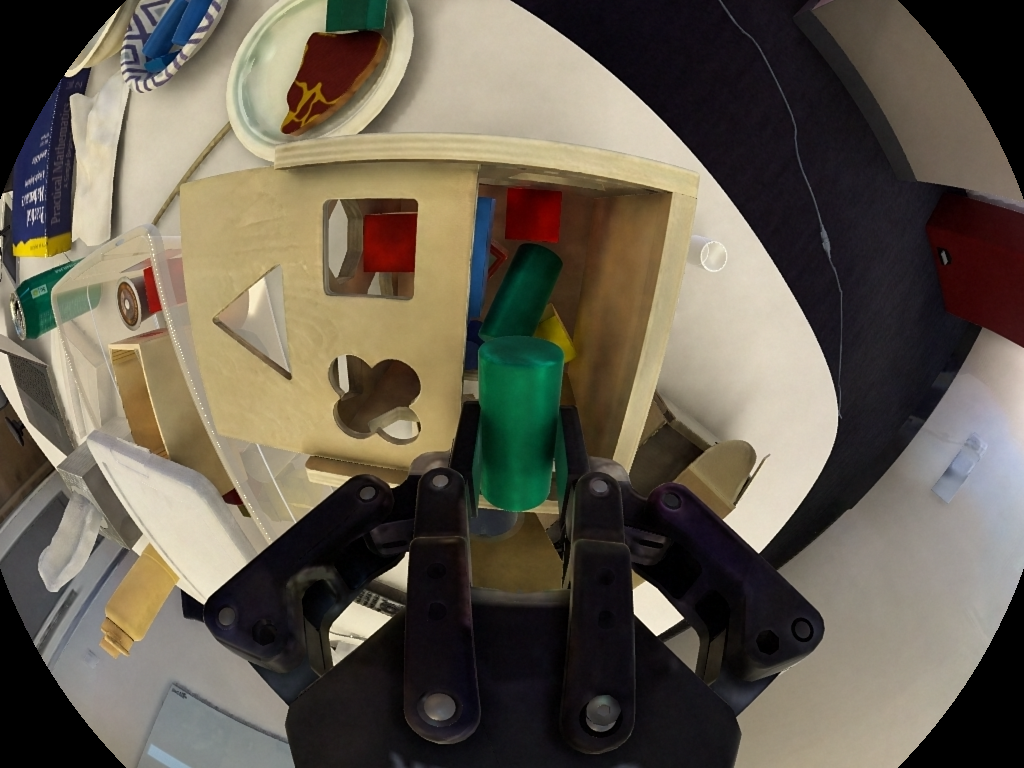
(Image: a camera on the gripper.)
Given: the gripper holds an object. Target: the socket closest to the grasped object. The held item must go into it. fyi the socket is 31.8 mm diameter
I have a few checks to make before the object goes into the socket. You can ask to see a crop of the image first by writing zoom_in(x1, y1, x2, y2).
zoom_in(370, 310, 750, 690)
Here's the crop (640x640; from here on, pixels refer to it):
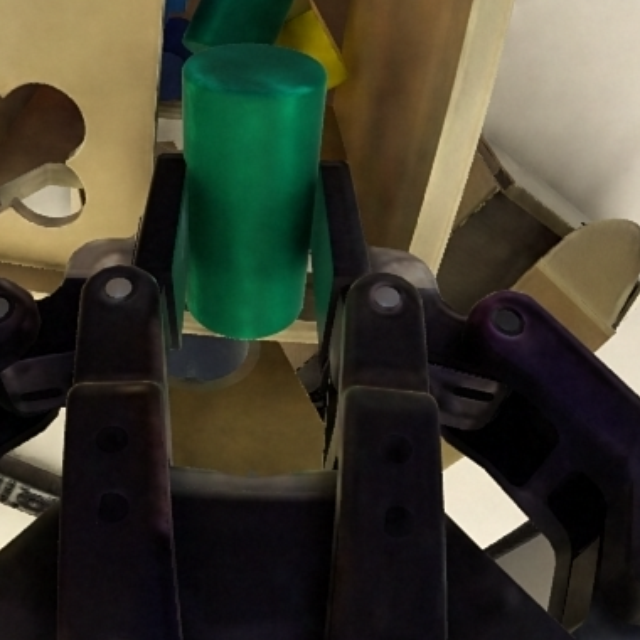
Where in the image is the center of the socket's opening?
x=195, y=340
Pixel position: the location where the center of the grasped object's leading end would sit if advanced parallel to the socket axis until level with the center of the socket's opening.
x=230, y=385
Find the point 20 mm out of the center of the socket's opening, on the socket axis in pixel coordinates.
x=200, y=291
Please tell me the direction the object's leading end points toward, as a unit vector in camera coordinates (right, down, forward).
[-0.03, 0.90, 0.44]
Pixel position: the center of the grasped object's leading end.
x=244, y=299
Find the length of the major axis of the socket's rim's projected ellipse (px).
106
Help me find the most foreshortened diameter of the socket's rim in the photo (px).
77
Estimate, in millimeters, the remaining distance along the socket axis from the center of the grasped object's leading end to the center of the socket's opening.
33.0 mm
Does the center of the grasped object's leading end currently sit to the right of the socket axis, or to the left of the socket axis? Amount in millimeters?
11.4 mm right
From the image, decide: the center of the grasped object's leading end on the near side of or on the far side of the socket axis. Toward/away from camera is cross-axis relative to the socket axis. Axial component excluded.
Near side
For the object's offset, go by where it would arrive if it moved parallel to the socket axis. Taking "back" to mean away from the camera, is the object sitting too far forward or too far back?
too far forward
